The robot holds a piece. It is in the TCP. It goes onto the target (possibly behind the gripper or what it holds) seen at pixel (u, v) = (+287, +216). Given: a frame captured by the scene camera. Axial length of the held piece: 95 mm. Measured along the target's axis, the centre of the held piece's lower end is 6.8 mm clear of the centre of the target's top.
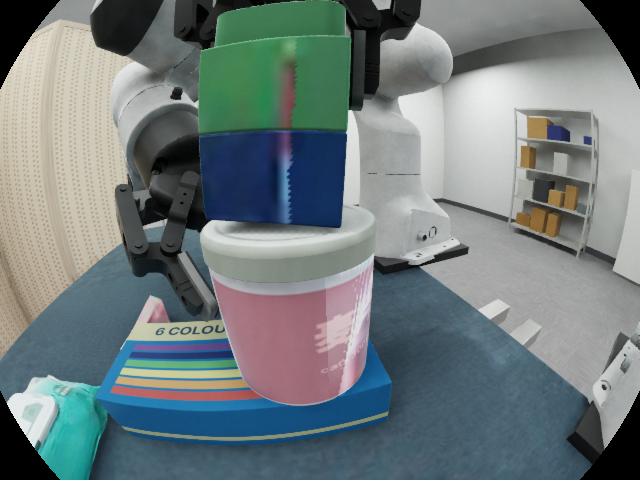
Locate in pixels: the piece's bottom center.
(284, 203)
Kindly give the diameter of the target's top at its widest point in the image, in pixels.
175 px
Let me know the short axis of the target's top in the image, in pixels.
45 px
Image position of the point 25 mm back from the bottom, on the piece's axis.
(284, 156)
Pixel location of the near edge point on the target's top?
(290, 247)
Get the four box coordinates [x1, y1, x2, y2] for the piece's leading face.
[205, 189, 342, 229]
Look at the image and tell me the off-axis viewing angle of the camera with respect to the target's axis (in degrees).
77°
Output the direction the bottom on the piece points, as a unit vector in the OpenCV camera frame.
[-0.04, 0.91, 0.42]
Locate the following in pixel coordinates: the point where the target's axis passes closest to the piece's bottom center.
(286, 203)
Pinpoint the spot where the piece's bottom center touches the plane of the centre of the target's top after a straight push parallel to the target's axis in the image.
(285, 216)
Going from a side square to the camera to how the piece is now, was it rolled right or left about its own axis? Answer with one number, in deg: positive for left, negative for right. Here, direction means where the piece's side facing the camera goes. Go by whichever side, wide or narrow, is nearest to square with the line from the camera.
14
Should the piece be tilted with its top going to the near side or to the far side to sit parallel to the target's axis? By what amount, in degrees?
Far side, 6°
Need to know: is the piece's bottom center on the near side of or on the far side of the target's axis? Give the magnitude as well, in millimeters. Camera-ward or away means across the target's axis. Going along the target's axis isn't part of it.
Can't tell exactly from this view: probably between 5 mm to the near side and 6 mm to the far side. I'd look again from closer, or from another side.
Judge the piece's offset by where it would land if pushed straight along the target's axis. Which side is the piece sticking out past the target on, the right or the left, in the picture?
left
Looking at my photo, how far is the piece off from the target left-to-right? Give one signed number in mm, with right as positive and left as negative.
-1 mm
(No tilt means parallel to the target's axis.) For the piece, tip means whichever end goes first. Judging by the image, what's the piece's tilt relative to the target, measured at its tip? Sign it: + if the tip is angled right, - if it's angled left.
-3°
